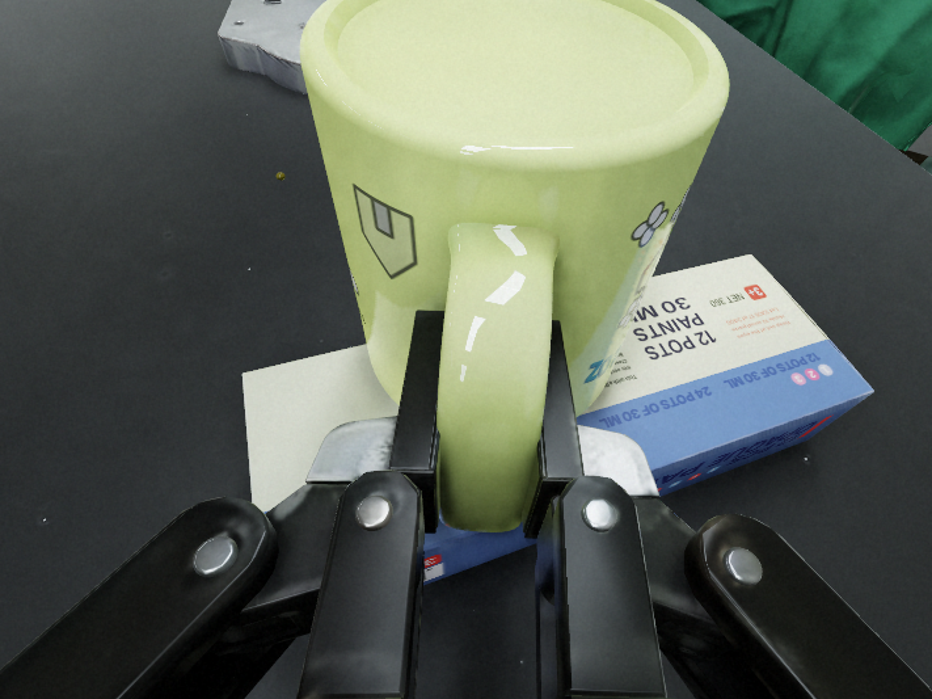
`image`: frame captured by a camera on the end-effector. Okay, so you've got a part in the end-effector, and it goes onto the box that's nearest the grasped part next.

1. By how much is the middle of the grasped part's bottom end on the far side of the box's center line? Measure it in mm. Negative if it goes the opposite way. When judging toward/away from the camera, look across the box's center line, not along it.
+12.3
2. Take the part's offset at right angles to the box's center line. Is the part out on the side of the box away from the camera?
Yes
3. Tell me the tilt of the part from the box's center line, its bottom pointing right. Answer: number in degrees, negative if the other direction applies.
0
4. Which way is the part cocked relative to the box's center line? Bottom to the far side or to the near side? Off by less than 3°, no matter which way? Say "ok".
ok
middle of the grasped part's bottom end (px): (492, 331)
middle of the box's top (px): (574, 381)
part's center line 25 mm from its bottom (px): (497, 282)
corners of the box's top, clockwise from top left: (240, 371), (753, 251), (880, 390), (257, 611)
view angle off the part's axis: 38°
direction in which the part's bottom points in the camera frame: [-0.07, 0.60, 0.80]
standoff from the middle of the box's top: 1.3 mm
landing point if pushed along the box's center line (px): (492, 333)
